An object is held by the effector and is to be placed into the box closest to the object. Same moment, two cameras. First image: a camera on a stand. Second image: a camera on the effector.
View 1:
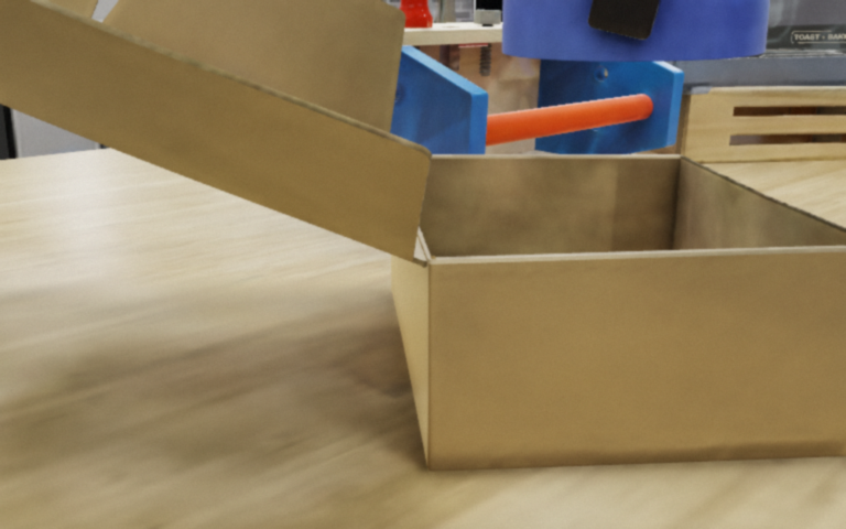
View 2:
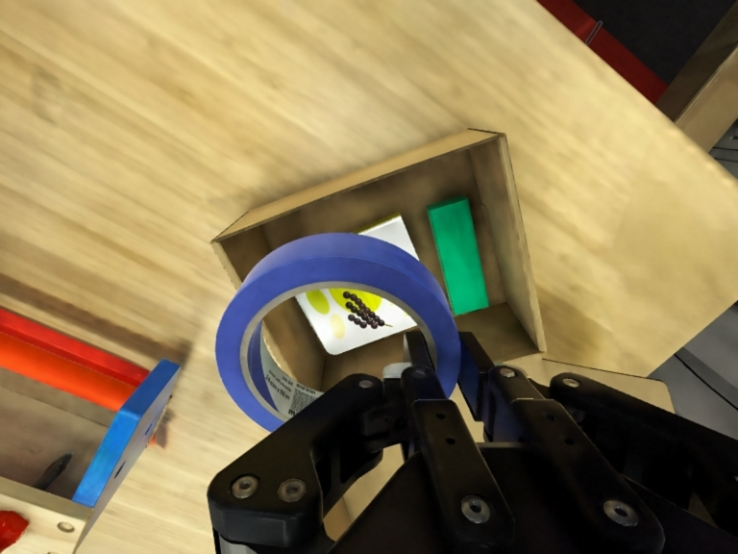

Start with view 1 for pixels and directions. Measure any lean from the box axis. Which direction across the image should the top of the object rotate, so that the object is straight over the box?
Right
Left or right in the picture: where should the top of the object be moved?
Right
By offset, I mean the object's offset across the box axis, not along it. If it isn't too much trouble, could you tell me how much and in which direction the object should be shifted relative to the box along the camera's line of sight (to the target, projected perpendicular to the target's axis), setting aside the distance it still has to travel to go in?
26 mm toward the camera
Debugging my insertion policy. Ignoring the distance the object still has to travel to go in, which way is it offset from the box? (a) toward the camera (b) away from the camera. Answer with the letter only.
b
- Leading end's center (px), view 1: (630, 51)
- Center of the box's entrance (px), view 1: (580, 195)
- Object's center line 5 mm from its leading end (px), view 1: (630, 38)
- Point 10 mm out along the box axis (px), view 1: (582, 171)
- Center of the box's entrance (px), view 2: (391, 304)
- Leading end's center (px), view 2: (342, 334)
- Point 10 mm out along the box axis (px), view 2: (392, 311)
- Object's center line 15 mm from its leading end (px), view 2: (340, 353)
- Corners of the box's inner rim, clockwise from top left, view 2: (216, 239), (495, 135), (542, 359), (318, 421)
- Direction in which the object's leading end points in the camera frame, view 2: [0.00, -0.45, 0.89]
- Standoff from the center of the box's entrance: 55 mm
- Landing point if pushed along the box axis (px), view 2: (348, 284)
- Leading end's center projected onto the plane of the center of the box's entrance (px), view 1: (617, 184)
